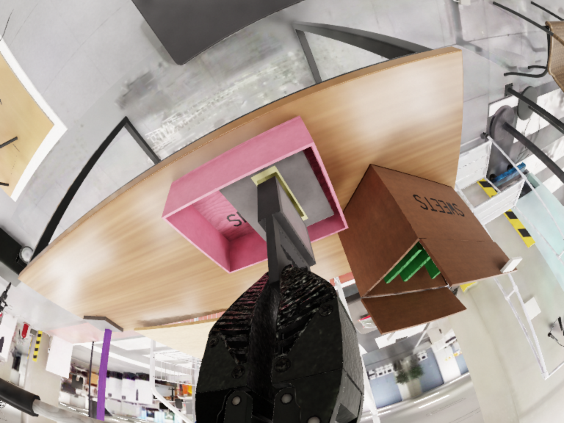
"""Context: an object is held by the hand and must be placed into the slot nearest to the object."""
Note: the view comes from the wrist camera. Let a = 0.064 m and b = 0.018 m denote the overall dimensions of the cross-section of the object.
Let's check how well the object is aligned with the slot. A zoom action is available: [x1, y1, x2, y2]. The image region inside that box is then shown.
[190, 140, 350, 300]
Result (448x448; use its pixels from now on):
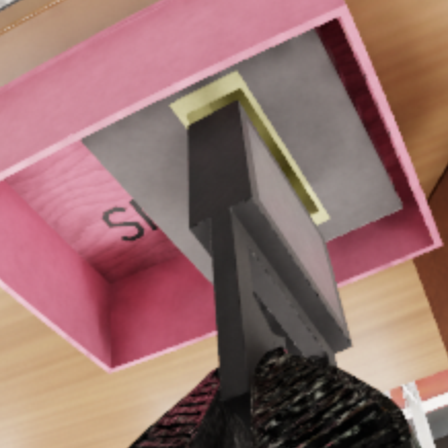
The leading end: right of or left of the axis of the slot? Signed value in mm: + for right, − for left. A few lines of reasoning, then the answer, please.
Leading end at (260, 185), slot at (257, 167)
Gap along the axis ≈ 12.7 mm
Pushed straight in, it lands at (255, 160)
Its miss has a component of 1.0 px left
Scale that way ≈ 2.9 px/mm
Offset = 1.0 / 2.9 = 0.3 mm
So: -0.3
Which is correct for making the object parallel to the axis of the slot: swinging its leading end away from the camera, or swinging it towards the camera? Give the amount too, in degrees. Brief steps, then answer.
If it were straight, the object would be seen about 44° from end-on
It's seen about 35° from end-on
Its back end leans 44 - 35 = 9° towards the camera, so its leading end points away from the camera
So: towards, 9 degrees
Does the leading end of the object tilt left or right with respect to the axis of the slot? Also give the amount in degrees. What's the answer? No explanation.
right, 1 degree
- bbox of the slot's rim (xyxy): [183, 87, 319, 232]
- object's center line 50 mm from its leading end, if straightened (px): (286, 307)
